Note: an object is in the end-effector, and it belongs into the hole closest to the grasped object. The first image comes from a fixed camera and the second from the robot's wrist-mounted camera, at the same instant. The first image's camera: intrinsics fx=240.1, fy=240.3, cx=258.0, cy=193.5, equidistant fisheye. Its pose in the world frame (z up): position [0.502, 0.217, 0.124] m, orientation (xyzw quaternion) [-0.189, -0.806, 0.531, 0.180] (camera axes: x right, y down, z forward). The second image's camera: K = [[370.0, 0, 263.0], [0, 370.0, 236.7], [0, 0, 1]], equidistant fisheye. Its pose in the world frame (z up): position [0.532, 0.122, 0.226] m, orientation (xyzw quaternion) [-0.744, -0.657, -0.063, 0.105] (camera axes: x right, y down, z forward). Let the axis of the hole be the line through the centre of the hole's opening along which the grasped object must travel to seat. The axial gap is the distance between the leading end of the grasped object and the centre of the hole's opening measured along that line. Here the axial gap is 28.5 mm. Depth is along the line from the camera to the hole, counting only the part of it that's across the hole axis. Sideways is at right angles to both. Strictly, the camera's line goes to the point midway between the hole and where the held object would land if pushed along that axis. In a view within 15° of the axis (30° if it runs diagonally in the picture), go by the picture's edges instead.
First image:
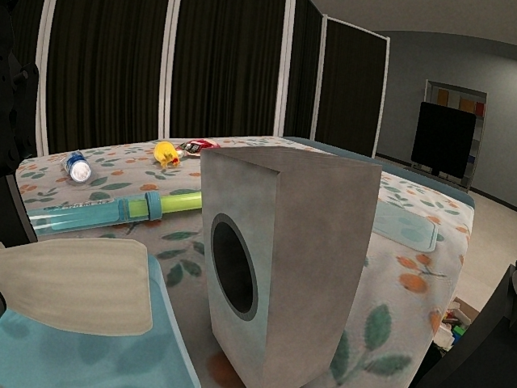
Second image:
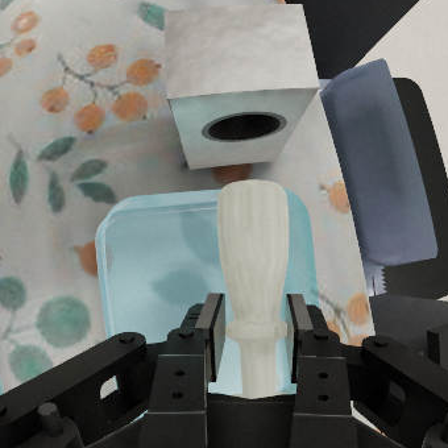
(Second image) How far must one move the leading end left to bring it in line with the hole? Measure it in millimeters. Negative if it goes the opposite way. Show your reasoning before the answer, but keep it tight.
Leading end at (251, 189), hole at (244, 128)
Gap along the axis ≈ 28.5 mm
Pushed straight in, it lands at (244, 128)
Its miss has a component of 0.0 px left
Scale that way ≈ 2.2 px/mm
Offset = 0.0 / 2.2 = 0.0 mm
Final answer: 0.0
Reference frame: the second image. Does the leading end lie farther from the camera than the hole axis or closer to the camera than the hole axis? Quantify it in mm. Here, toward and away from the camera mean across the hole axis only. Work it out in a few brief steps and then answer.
The second image: leading end at (251, 189), hole at (244, 128)
The first image: leading end at (148, 287), hole at (229, 268)
Let g be the gap along the axis, d the offset away from the second image's camera, and s the offset to the right in the second image
s ≈ 0.0 mm
In the second image it looks 27.0 mm out along the axis: 0.94 g + 0.34 d = 27.0
In the first image it looks 0.3 mm across the axis (down is positive): 0.87 d + 0.5 s = 0.3
Solving: g = 28.6 mm, d = 0.3 mm
Final answer: 0.3 mm farther
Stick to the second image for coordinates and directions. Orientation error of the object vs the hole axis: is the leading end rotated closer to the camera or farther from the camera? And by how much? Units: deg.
8° farther
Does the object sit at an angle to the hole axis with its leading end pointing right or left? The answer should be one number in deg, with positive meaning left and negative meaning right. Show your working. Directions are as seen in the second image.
Leading end at (251, 189)
50 mm back along its center line: (255, 303)
If it were straight, that would be at (266, 302)
The difference has a component of 10.5 px left
At about 2.34 px/mm, that's 10.5 / 2.34 = 4.5 mm
Its back end leans asin(4.5 / 50) = 5° that way, so its leading end points right
Final answer: -5
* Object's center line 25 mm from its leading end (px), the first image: (75, 285)
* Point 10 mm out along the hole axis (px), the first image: (202, 275)
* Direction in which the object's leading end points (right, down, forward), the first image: [0.90, 0.04, 0.43]
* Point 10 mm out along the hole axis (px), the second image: (246, 148)
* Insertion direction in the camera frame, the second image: [-0.13, -0.99, 0.05]
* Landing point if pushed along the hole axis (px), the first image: (229, 269)
